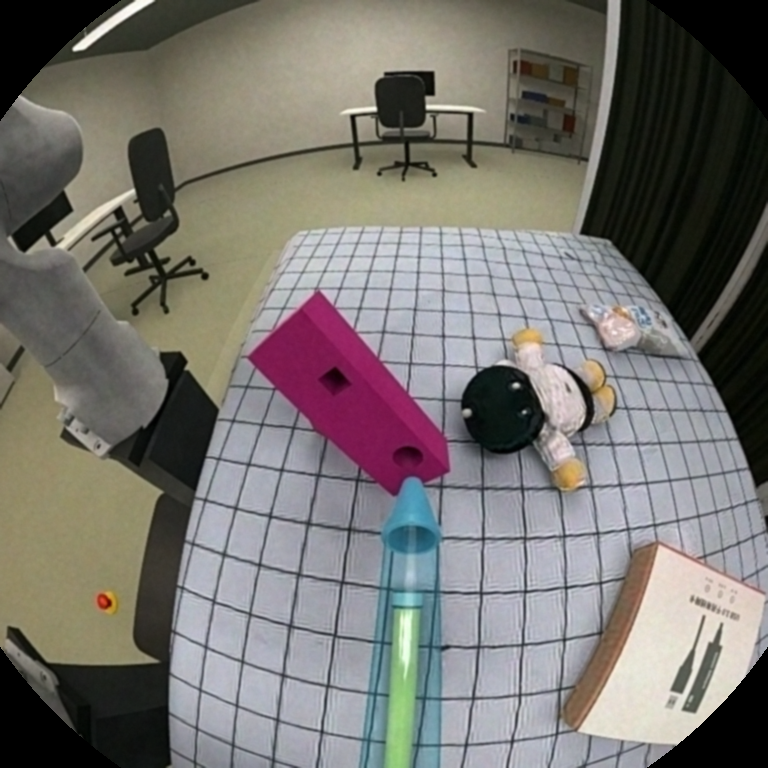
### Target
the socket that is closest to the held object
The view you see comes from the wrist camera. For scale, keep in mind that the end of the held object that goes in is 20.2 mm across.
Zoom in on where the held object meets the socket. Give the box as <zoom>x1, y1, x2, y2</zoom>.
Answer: <zoom>300, 420, 480, 600</zoom>
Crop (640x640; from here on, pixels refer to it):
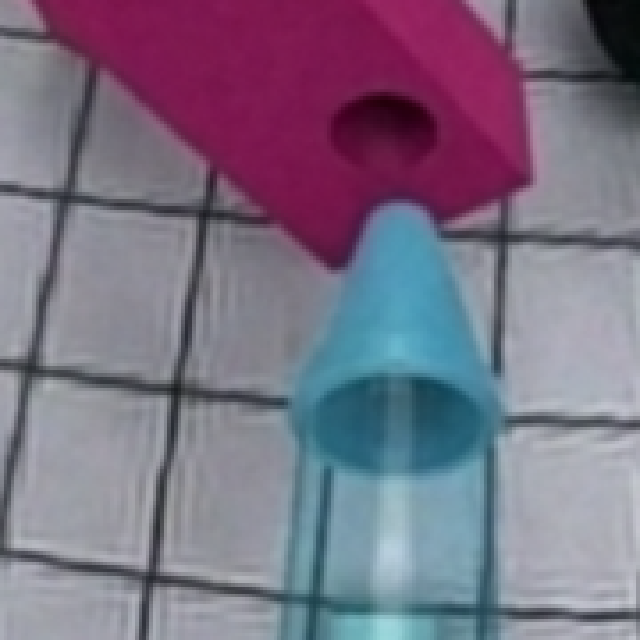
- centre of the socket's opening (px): [383, 133]
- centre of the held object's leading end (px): [400, 221]
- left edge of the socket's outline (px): [328, 132]
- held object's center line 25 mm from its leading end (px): [398, 325]
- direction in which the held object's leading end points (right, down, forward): [0.08, -0.44, 0.89]
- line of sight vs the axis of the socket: 45°
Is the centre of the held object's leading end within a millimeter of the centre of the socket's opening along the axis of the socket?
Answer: no
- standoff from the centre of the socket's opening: 19.4 mm
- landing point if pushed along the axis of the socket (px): [401, 146]
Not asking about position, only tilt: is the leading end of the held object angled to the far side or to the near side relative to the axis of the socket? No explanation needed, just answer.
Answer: far side
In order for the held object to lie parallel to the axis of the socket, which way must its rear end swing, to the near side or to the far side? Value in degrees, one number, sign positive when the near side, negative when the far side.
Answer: -5
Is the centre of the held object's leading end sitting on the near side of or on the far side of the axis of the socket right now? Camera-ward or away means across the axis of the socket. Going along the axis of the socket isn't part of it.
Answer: far side
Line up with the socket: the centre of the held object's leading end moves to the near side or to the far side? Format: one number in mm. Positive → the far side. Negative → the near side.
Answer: -3.4
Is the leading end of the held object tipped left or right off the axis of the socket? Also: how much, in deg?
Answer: 0°
